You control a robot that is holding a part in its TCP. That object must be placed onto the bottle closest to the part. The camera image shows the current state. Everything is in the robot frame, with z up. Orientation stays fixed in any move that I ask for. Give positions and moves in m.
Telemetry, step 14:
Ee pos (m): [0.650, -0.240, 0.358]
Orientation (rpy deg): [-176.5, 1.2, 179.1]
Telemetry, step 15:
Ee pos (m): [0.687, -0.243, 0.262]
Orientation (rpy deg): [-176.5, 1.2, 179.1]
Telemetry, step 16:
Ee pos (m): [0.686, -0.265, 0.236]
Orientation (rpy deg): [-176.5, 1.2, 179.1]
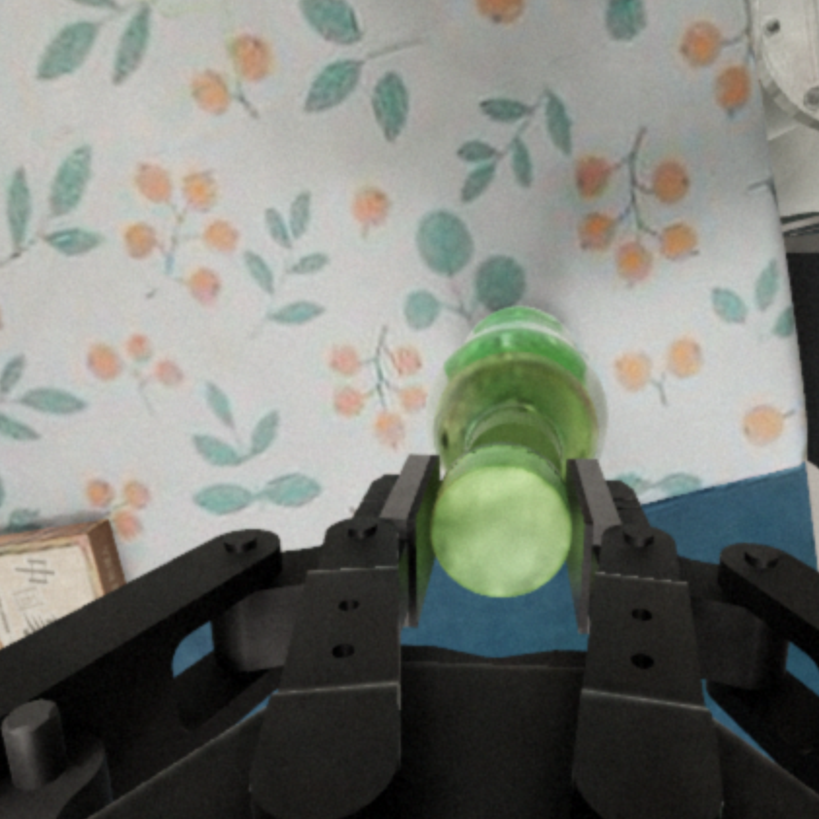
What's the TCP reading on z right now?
0.236 m

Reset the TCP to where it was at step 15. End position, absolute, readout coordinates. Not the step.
[0.687, -0.243, 0.262]
